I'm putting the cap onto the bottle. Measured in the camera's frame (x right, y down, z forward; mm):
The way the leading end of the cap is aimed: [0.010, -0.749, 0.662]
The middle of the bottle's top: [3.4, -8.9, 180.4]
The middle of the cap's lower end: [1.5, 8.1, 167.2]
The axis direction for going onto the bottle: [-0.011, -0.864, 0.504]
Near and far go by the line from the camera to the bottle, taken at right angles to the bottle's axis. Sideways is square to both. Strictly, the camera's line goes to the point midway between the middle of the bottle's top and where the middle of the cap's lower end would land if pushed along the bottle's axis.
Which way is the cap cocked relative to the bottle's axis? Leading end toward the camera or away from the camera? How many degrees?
away, 11 deg
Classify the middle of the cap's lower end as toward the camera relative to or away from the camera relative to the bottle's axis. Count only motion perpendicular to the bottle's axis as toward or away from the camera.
toward
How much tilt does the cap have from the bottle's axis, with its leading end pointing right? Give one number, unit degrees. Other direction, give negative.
1
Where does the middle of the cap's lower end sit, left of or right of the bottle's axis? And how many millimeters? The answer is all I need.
left, 2 mm
